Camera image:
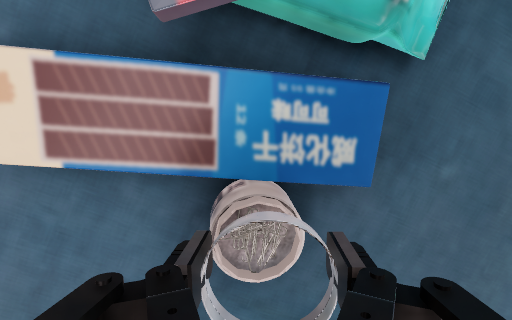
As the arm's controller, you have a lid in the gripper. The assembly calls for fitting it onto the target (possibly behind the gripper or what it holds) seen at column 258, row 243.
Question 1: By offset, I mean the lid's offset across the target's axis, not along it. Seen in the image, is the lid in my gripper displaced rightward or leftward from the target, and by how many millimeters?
Rightward, 1.6 mm
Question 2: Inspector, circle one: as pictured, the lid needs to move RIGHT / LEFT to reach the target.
Left
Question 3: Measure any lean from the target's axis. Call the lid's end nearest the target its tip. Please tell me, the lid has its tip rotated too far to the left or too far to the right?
Too far to the right.
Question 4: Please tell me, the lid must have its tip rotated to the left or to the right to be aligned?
To the left.
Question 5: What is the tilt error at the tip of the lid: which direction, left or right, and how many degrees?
Right, 7.0°
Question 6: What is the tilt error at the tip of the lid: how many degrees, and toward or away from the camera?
6.5° away from the camera
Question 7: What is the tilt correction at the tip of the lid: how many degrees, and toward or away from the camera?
6.5° toward the camera
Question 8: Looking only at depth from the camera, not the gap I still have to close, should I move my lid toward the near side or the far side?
Toward the far side.
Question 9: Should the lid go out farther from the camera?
Yes
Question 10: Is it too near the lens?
Yes
